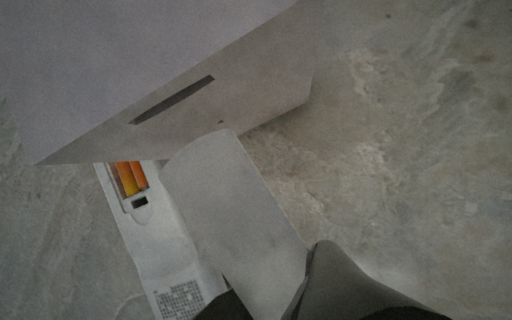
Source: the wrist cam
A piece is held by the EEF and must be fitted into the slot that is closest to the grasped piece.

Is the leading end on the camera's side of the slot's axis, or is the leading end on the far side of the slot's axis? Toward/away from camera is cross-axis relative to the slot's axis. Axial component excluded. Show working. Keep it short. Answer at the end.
Leading end at (187, 145), slot at (170, 102)
Gap along the axis ≈ 11.8 mm
Pushed straight in, it lands at (171, 105)
Its miss has a component of 3.1 px away from the camera
Scale that way ≈ 1.86 px/mm
Offset = 3.1 / 1.86 = 1.7 mm
=> far side

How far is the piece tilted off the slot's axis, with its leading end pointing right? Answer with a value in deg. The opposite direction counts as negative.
-11

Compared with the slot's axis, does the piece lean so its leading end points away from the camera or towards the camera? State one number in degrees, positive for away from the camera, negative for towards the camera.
-4
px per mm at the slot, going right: 4.1
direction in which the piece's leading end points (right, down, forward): [-0.54, -0.84, -0.06]
